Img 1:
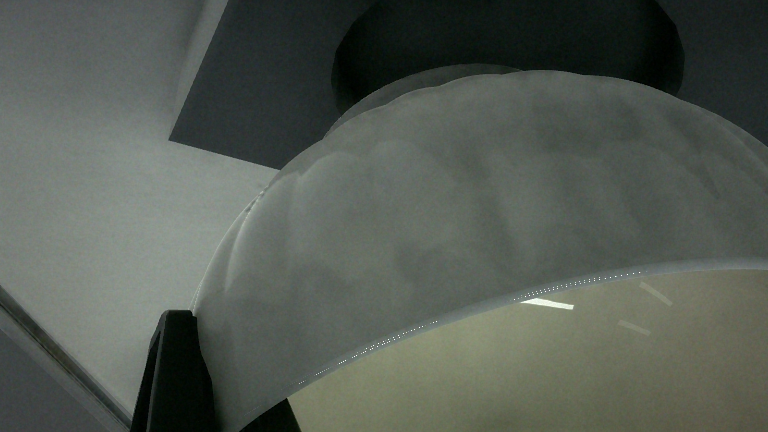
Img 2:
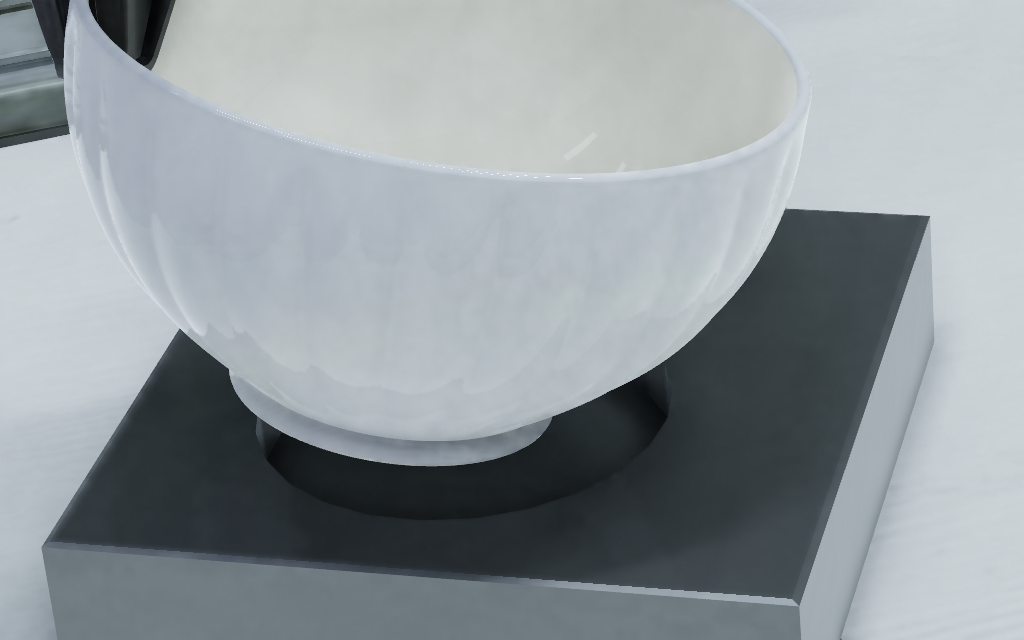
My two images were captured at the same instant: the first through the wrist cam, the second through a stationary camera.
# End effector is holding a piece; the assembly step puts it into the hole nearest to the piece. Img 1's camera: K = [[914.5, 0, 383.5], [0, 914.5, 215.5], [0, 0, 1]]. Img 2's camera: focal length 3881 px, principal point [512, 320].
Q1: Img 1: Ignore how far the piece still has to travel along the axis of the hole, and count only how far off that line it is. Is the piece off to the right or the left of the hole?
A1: It's off to the left.

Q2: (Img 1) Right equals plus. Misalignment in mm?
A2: -13.6 mm

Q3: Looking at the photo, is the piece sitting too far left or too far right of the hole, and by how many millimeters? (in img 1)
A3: Too far left, 13.6 mm

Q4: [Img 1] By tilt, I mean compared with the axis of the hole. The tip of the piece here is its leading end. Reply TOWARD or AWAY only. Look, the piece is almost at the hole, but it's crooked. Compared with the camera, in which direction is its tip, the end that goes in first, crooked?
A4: AWAY

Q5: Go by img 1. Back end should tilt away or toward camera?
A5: away

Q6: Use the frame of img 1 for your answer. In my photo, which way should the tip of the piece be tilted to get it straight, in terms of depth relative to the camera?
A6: Toward the camera

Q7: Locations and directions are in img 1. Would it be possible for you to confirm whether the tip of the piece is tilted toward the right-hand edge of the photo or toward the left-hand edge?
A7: It is tilted toward the left-hand edge.

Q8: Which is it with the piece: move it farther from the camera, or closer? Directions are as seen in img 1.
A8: Move it closer to the camera, 8.1 mm.
